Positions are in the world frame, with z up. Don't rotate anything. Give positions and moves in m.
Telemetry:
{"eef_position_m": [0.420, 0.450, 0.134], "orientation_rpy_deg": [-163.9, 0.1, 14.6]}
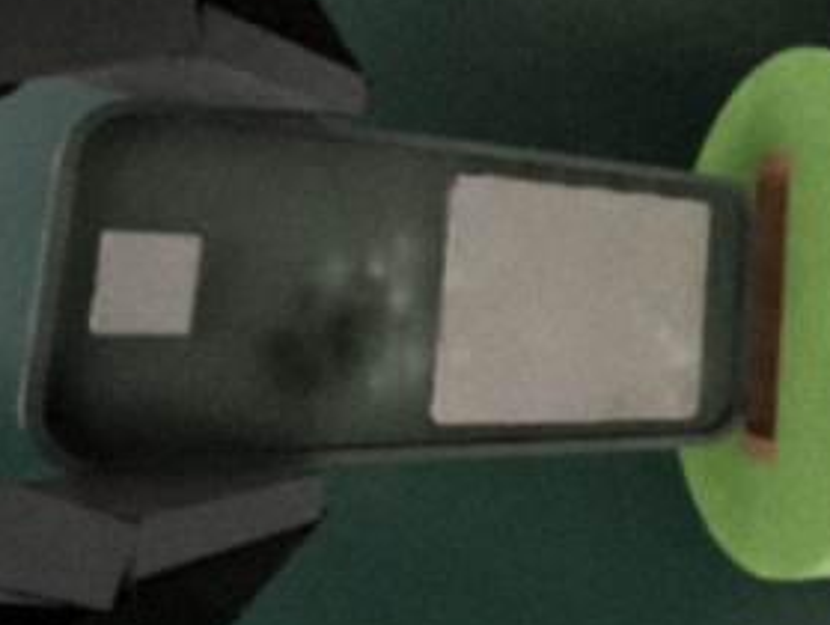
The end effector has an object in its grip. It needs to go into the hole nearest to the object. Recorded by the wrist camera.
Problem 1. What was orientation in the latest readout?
[-163.9, 0.1, 14.6]
